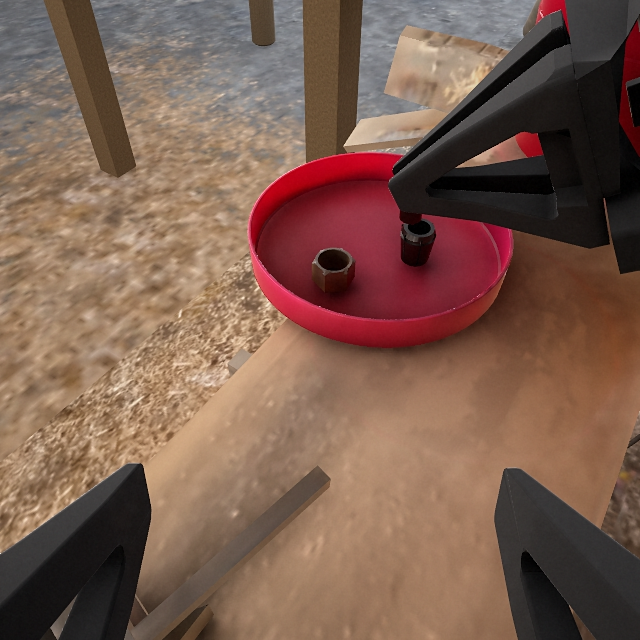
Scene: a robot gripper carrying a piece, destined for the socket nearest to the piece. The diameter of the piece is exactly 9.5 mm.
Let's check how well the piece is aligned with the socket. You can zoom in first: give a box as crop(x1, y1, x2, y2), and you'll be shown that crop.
crop(360, 160, 460, 260)
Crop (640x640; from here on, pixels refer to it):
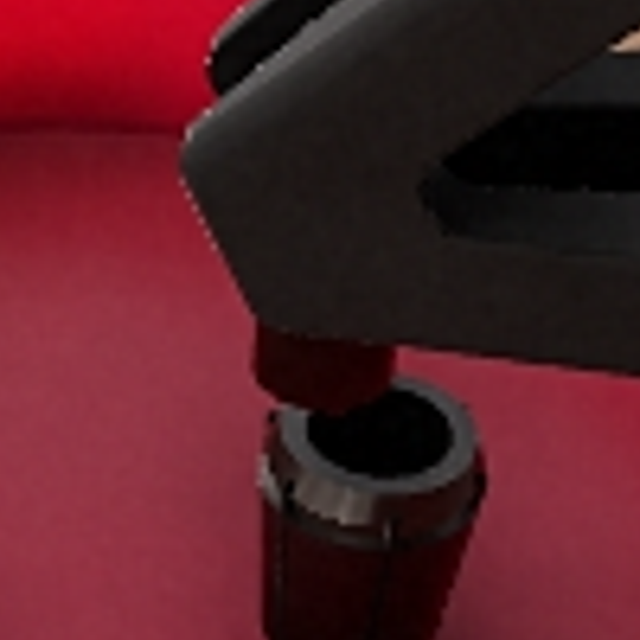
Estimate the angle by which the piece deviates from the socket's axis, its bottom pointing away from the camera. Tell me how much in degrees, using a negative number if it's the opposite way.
0
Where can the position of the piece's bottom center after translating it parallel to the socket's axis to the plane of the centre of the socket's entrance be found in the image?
(311, 445)
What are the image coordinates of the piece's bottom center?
(322, 371)
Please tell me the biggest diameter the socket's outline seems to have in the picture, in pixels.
148
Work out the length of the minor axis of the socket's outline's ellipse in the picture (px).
93
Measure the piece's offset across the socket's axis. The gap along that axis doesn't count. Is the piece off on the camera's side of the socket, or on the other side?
the camera's side
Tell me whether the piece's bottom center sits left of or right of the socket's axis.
left
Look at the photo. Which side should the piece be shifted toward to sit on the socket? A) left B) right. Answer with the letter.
B
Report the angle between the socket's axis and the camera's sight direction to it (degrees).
52
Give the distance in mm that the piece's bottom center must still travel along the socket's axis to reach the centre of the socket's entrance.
6.3 mm
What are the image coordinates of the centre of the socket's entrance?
(379, 431)
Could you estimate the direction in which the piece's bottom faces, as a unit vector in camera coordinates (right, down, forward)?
[0.06, 0.68, 0.73]
